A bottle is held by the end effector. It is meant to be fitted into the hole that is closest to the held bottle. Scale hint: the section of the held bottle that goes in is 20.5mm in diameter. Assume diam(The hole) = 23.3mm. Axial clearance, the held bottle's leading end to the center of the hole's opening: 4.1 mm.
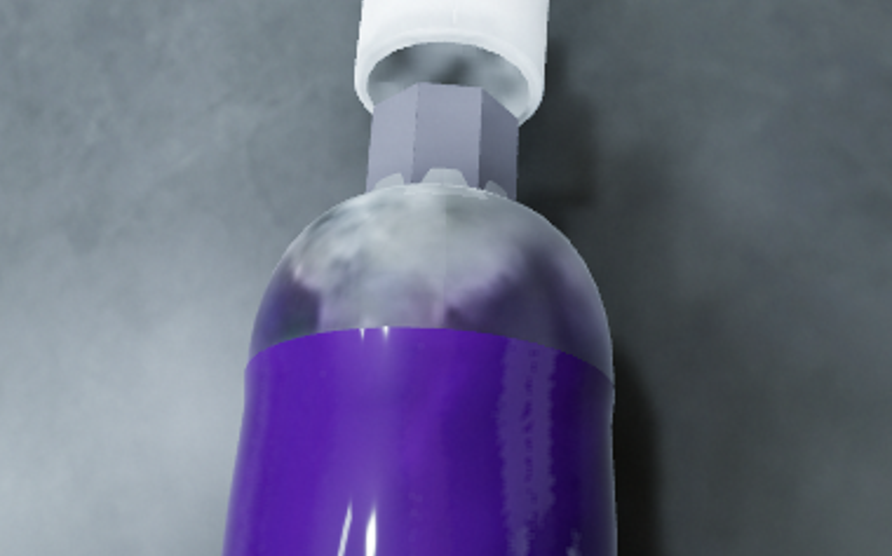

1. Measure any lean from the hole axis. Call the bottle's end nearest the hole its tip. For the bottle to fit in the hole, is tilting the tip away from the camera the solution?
No

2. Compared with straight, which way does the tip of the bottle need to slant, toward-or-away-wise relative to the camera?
Toward the camera

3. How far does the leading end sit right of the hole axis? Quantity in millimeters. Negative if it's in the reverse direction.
-0.2

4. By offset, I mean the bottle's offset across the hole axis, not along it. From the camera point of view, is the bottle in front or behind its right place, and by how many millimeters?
Behind, 2.8 mm

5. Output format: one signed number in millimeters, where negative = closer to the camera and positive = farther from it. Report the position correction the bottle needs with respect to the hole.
-2.8

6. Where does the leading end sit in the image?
[443, 130]

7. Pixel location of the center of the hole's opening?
[447, 93]

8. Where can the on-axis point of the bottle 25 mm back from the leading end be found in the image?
[434, 287]

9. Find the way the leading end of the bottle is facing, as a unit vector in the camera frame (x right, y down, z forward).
[0.06, -0.95, 0.30]

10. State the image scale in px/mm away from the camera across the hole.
4.0

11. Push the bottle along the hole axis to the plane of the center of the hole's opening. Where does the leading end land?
[445, 104]
